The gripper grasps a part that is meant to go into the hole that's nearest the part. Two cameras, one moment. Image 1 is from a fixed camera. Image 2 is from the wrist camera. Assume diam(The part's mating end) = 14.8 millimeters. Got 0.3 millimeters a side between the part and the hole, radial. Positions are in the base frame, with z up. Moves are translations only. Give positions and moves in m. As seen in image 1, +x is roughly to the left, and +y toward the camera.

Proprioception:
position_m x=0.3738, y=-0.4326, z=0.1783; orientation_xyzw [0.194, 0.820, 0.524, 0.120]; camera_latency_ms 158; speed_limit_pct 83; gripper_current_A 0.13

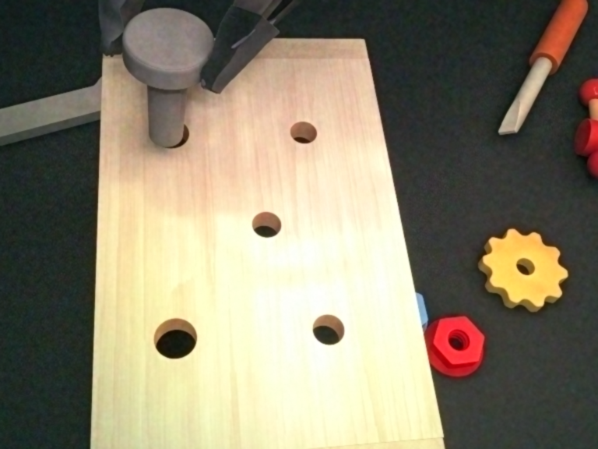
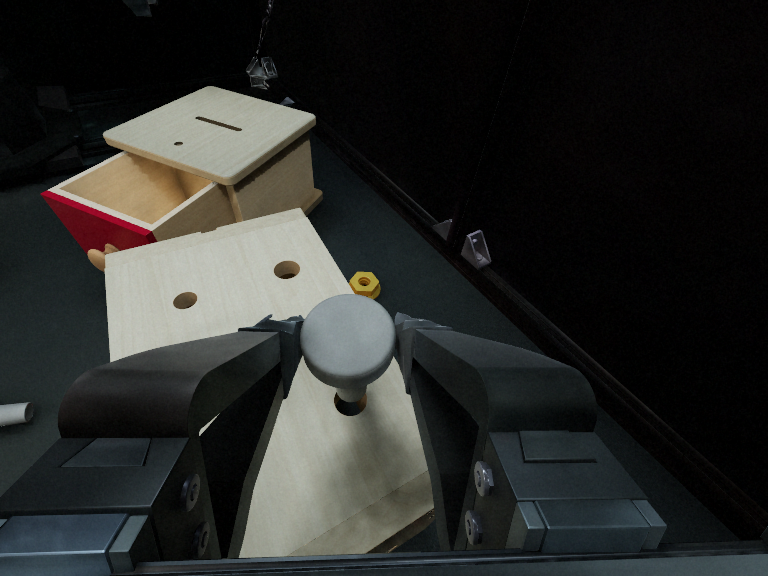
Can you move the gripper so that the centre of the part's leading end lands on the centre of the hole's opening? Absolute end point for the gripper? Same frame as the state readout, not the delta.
x=0.3717, y=-0.4363, z=0.1739
